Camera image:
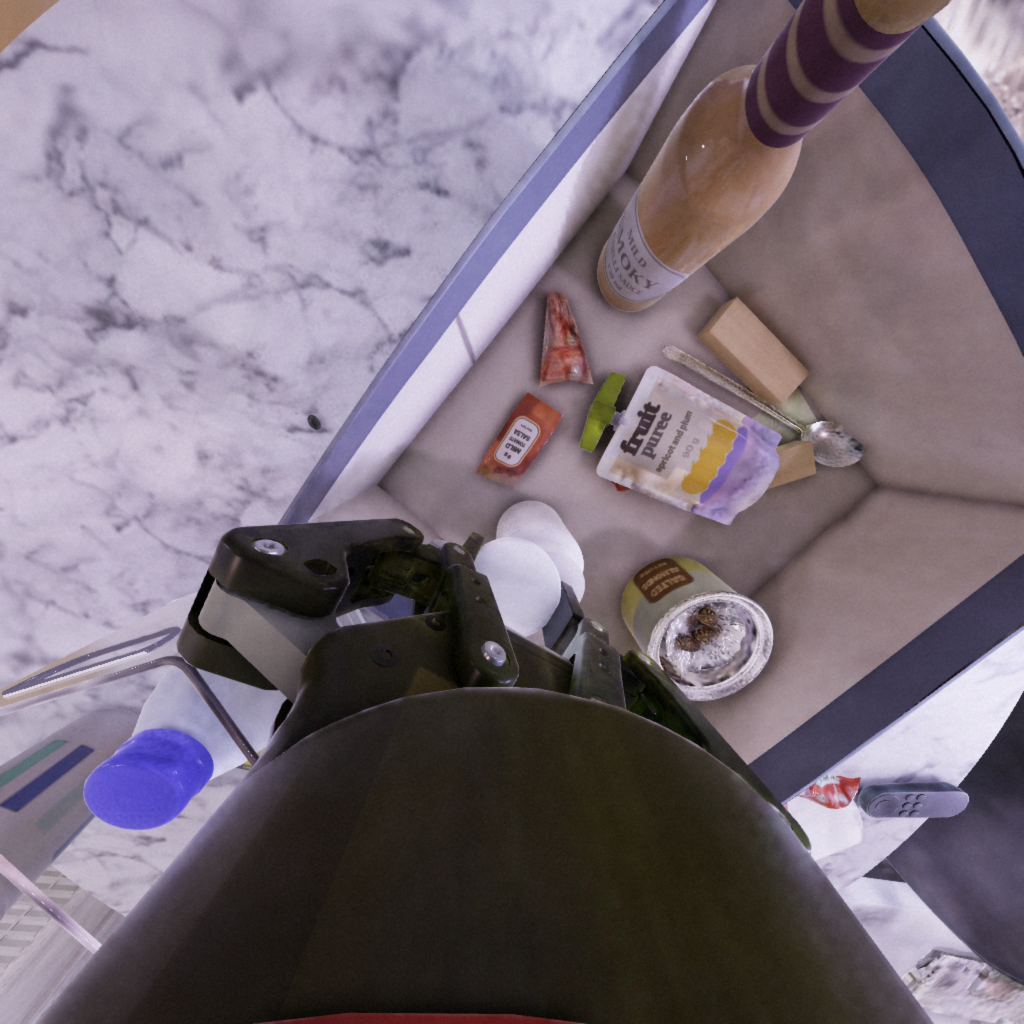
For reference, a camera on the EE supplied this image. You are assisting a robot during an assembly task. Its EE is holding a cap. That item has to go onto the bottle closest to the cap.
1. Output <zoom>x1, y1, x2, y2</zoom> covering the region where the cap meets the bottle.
<zoom>340, 480, 630, 770</zoom>
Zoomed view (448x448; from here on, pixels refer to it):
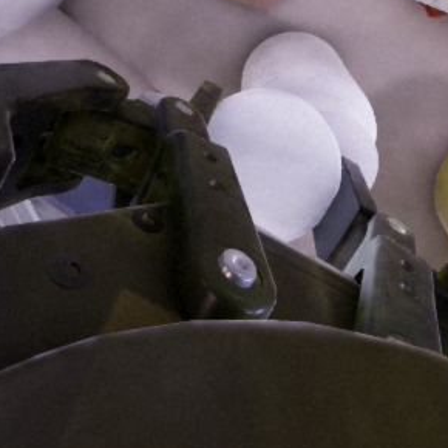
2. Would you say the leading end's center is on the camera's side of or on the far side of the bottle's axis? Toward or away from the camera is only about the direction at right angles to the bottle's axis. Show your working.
Leading end at x=263, y=160, bottle at x=318, y=166
Gap along the axis ≈ 6.7 mm
Pushed straight on, it lands at x=262, y=150
Its miss has a component of 26.4 px towards the camera
Scale that way ≈ 2.69 px/mm
Offset = 26.4 / 2.69 = 9.8 mm
So: Camera's side
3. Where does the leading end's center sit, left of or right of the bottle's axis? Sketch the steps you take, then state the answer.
Leading end at x=263, y=160, bottle at x=318, y=166
Gap along the axis ≈ 6.7 mm
Pushed straight on, it lands at x=262, y=150
Its miss has a component of 52.2 px left
Scale that way ≈ 2.98 px/mm
Offset = 52.2 / 2.98 = 17.5 mm
So: Left
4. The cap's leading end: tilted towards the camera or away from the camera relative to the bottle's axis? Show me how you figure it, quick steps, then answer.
Leading end at x=263, y=160
10 mm back along its center line: x=263, y=170
If it were straight, that would be at x=264, y=176
The difference has a component of 5.5 px towards the camera
At about 3.0 px/mm, that's 5.5 / 3.0 = 1.8 mm
Its rear end leans asin(1.8 / 10) = 10° that way, so its leading end points away from the camera
So: Away
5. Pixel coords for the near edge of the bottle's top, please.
x=308, y=111
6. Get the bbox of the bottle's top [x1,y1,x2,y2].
[258, 110, 378, 219]
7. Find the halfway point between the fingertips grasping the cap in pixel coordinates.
x=267, y=145
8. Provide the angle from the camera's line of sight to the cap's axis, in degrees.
17°
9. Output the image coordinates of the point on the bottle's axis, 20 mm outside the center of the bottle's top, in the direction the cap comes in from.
x=328, y=199
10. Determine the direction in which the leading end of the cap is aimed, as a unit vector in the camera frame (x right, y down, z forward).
[-0.03, -0.08, 1.00]
